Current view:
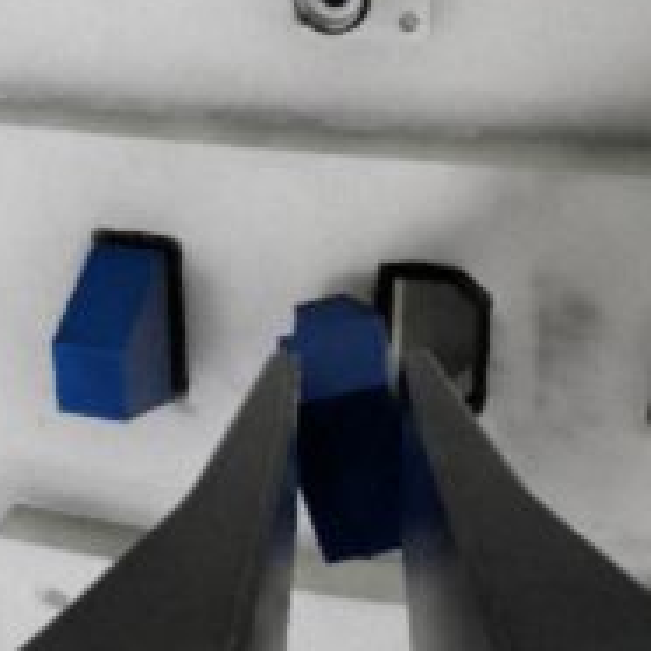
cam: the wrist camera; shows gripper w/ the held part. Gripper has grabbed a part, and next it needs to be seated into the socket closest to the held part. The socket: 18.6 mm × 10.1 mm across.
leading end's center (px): [351, 358]
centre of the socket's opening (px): [432, 349]
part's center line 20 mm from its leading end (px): [355, 452]
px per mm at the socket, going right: 8.3
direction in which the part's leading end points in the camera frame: [0.03, -0.24, 0.97]
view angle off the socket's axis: 30.4°
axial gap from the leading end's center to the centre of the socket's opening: 4 mm
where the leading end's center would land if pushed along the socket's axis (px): [357, 343]
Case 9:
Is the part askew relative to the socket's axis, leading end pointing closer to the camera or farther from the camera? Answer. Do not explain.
farther
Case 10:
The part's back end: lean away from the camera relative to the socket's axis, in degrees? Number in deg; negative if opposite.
-3.3
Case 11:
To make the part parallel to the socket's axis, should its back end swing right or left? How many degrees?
left, 11.3°
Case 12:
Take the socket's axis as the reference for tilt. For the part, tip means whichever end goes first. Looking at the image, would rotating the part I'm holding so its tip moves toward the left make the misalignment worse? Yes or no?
Yes
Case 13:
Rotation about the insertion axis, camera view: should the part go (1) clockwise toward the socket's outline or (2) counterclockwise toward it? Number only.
1
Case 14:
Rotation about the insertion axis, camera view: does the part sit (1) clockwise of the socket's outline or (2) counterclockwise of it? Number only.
2
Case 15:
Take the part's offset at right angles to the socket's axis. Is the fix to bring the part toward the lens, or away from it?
Toward the lens, 2 mm.
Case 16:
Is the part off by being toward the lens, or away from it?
Away from the lens, 2 mm.
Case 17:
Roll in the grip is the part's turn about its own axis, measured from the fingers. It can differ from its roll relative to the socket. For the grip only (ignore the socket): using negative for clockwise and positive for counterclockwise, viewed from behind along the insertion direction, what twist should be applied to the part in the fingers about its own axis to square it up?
-15.3°
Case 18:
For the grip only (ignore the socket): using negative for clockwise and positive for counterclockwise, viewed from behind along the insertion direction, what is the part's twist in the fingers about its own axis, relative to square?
15.3°
